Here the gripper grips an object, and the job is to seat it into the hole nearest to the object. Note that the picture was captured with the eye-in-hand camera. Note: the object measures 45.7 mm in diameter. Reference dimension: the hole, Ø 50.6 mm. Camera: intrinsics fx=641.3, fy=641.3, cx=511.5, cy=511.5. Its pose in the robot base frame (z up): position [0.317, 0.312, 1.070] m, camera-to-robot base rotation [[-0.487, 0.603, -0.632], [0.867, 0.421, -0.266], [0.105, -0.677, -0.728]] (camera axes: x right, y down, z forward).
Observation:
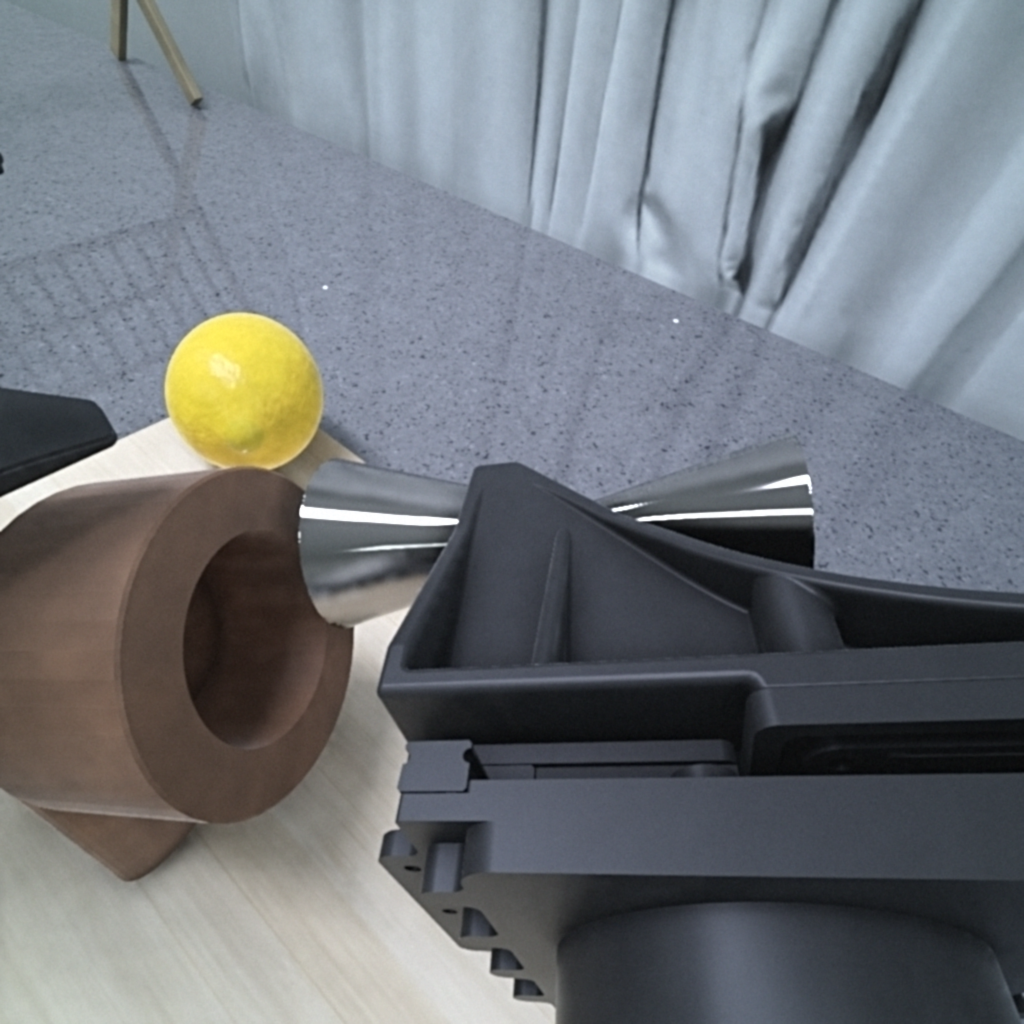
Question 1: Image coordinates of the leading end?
(343, 542)

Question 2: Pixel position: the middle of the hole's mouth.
(266, 635)

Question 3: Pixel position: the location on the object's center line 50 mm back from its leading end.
(523, 531)

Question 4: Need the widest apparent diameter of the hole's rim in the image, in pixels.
220 px

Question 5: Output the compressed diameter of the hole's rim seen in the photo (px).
143 px

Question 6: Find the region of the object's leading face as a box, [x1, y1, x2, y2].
[296, 458, 379, 628]

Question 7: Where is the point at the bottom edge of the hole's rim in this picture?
(266, 745)

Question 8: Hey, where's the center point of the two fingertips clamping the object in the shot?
(508, 501)

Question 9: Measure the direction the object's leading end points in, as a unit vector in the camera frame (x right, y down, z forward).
[-0.97, 0.07, 0.22]

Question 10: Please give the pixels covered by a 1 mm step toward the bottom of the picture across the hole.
4.3

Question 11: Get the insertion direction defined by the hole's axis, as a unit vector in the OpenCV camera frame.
[-0.95, 0.07, 0.29]

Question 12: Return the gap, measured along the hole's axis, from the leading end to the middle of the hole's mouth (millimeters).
7.2 mm

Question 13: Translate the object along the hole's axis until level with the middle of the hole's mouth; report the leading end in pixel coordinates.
(320, 544)

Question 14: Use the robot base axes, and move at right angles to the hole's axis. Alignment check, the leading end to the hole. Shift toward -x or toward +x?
+x

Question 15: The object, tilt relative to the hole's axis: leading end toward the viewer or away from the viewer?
Toward

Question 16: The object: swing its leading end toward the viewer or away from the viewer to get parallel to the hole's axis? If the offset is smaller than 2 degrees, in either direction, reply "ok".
Away

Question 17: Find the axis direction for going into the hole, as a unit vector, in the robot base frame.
[0.32, -0.87, -0.36]

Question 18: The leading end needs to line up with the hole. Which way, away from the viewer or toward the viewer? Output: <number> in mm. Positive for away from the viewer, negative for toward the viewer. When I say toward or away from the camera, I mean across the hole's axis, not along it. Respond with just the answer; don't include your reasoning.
-22.6

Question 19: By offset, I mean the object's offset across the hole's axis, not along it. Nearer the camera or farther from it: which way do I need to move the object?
Nearer the camera.

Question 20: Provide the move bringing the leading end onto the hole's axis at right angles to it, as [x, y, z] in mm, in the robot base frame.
[30.1, 10.0, 2.9]
